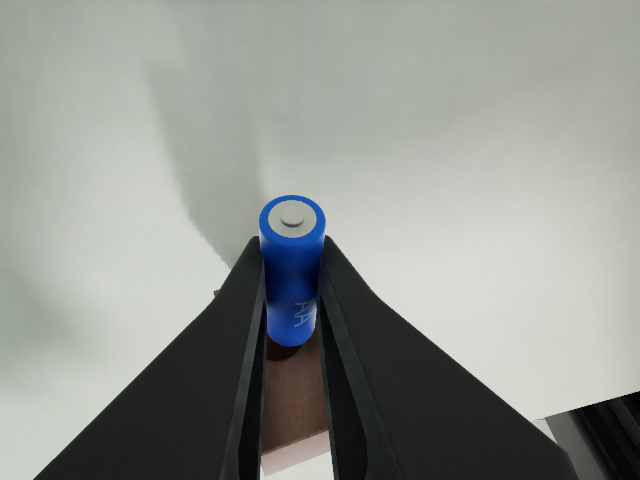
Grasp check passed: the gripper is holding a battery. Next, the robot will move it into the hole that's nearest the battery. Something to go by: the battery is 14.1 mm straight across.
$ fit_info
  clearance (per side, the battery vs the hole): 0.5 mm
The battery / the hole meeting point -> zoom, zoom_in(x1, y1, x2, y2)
zoom_in(200, 210, 370, 380)
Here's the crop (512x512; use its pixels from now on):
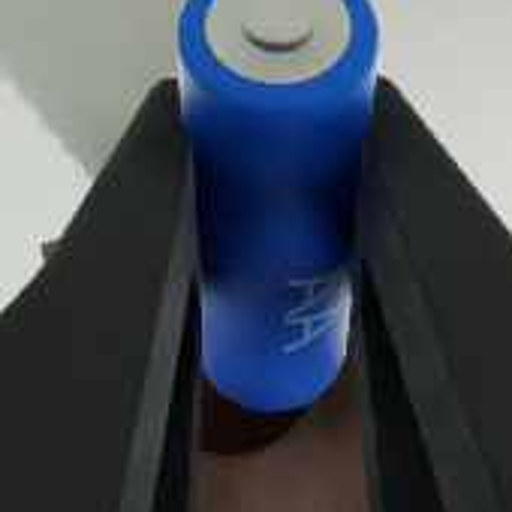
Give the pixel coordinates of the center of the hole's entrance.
(232, 380)
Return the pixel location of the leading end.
(272, 347)
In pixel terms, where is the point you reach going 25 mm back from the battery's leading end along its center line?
(274, 210)
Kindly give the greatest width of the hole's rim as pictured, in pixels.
155
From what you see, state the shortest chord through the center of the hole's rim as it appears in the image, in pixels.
144
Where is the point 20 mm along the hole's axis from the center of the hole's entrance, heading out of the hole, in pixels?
(229, 286)
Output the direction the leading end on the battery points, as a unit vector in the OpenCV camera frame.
[-0.06, 0.59, 0.80]
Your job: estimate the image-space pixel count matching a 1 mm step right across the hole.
10.3
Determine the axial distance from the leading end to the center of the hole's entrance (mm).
4
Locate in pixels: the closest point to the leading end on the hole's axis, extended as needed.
(232, 365)
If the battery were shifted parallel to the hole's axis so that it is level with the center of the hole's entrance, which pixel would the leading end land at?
(271, 362)
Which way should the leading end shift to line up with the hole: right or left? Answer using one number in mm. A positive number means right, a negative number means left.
-4
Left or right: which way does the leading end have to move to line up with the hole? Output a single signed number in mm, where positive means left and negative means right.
4
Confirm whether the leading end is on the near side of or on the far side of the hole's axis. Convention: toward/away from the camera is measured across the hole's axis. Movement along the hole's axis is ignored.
Far side
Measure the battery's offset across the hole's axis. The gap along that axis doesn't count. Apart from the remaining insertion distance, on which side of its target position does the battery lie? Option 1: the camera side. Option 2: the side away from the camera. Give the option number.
2
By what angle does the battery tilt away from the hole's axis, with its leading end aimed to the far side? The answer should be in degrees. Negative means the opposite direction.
-1.8
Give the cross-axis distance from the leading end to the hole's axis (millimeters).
4
